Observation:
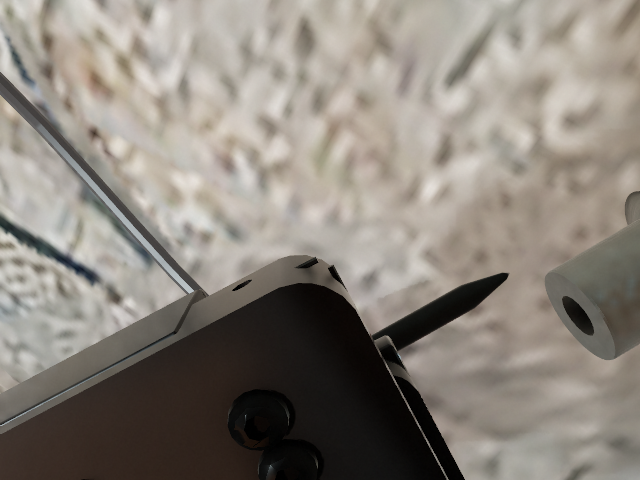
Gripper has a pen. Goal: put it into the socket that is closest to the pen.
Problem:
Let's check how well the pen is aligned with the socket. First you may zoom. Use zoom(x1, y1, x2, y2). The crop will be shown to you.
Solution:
zoom(390, 170, 610, 390)
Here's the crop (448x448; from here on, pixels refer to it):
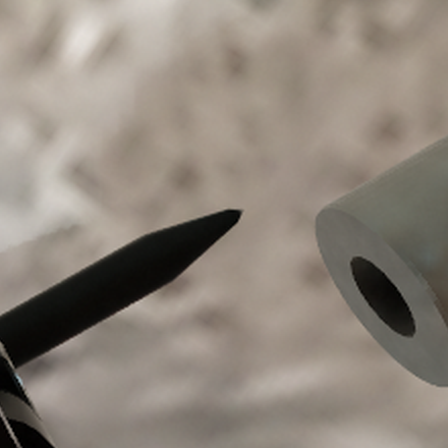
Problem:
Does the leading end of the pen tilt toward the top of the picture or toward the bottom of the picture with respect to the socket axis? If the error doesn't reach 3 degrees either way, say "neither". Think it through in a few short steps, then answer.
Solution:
Leading end at x=244, y=209
30 mm back along its center line: x=57, y=314
If it were straight, that would be at x=58, y=316
The difference has a component of 3.0 px toward the top of the picture
At about 7.4 px/mm, that's 3.0 / 7.4 = 0.4 mm
Its rear end leans asin(0.4 / 30) = 1° that way, so its leading end points toward the bottom of the picture
Final answer: neither
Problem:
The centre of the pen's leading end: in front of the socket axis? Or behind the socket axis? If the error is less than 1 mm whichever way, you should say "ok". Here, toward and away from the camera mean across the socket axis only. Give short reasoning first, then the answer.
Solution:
Leading end at x=244, y=209, socket at x=382, y=296
Gap along the axis ≈ 7.9 mm
Pushed straight in, it lands at x=293, y=180
Its miss has a component of 5.7 px away from the viewer
Scale that way ≈ 2.57 px/mm
Offset = 5.7 / 2.57 = 2.2 mm
Final answer: Behind
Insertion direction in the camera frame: [0.87, -0.50, 0.03]
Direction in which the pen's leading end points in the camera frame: [0.87, -0.48, 0.03]
